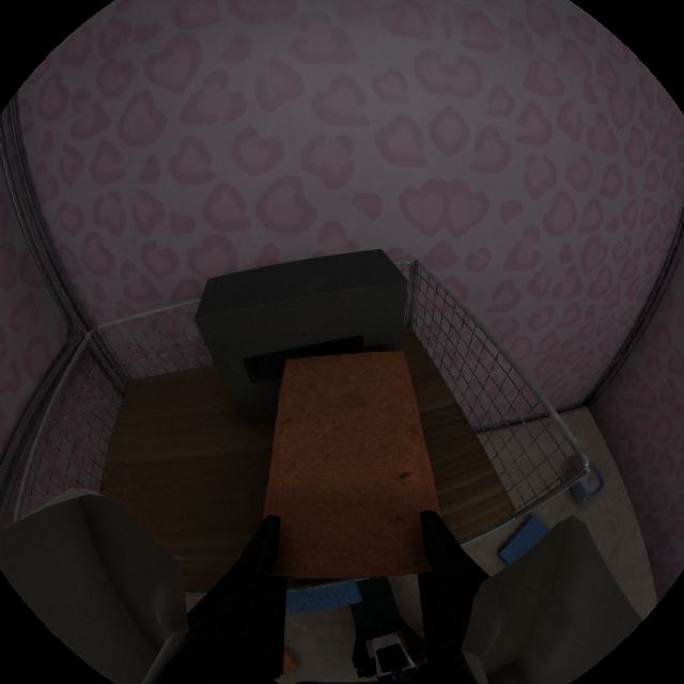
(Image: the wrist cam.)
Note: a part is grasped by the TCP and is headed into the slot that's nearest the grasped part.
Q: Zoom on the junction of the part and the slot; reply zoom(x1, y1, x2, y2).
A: zoom(170, 230, 520, 580)
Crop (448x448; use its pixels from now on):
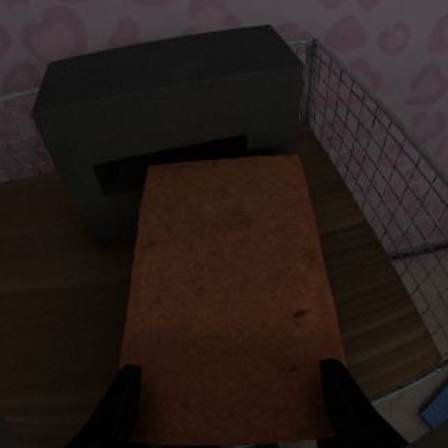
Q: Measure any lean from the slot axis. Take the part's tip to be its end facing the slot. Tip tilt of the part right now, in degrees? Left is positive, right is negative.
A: -11°
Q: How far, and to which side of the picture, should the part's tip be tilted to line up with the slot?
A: 11° to the left
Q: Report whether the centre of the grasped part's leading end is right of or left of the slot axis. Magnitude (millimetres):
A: 22 mm right
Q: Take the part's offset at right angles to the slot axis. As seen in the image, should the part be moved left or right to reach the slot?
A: Left
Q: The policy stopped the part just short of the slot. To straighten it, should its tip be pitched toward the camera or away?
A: Its tip should be pitched toward the camera.
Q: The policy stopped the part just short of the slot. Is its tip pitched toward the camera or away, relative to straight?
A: Its tip is pitched away from the camera.
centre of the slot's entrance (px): (172, 167)
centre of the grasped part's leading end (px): (223, 170)
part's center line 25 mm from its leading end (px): (225, 214)
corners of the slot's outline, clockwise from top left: (90, 163), (246, 134), (246, 170), (104, 197)
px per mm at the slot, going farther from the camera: 1.5
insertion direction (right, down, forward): [-0.21, -0.64, 0.73]
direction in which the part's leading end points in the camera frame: [-0.02, -0.65, 0.76]
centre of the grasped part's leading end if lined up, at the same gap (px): (174, 179)
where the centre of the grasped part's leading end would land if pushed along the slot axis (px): (219, 159)
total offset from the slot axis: 23 mm
